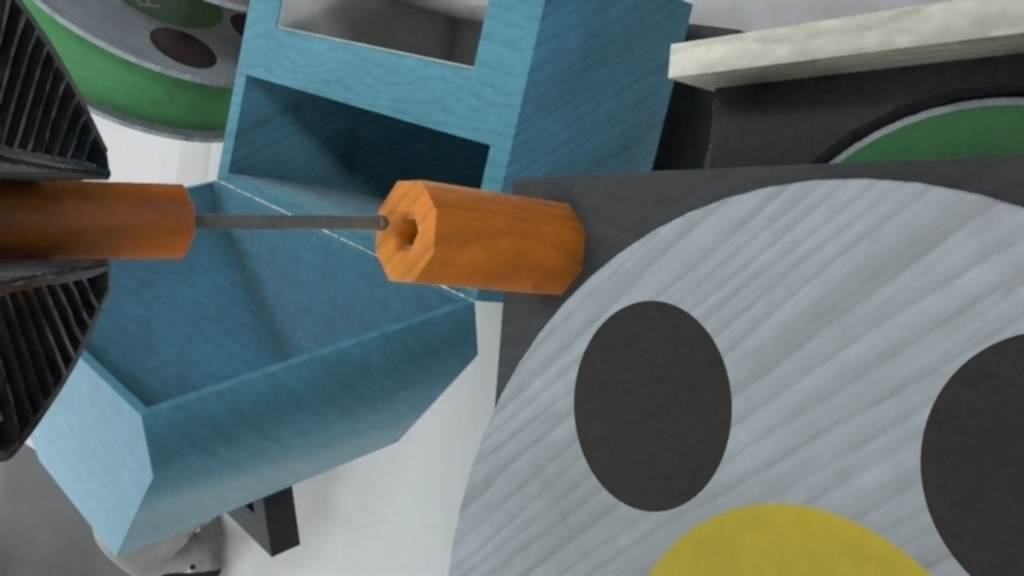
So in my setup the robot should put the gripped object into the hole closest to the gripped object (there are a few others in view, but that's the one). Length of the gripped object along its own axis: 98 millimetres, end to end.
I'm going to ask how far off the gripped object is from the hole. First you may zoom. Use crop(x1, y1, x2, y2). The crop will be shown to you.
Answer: crop(250, 150, 450, 350)
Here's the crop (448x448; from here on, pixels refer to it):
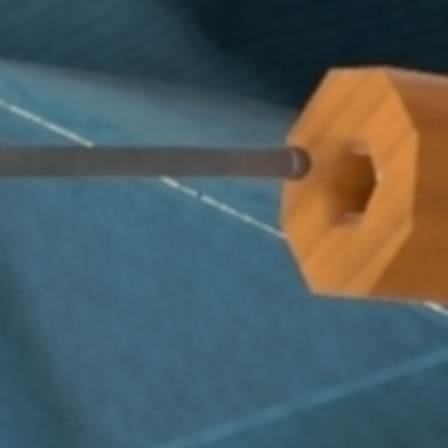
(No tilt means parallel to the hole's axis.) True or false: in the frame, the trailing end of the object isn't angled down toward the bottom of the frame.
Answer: False
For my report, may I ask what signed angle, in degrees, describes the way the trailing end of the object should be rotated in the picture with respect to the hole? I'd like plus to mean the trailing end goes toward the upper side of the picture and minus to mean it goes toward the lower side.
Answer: +6°
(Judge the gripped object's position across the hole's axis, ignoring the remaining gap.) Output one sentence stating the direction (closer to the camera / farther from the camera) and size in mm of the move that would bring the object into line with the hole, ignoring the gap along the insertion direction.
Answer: Move it 5 mm closer to the camera.
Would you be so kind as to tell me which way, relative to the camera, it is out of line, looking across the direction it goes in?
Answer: Away from the camera
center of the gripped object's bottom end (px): (308, 163)
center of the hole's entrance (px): (346, 181)
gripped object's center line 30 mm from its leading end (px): (34, 161)
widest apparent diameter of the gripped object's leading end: 36 px
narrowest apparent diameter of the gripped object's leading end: 21 px
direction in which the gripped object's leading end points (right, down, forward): [0.75, -0.03, 0.66]
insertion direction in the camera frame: [0.75, 0.07, 0.66]
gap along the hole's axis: 0.001 m
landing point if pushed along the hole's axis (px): (316, 164)
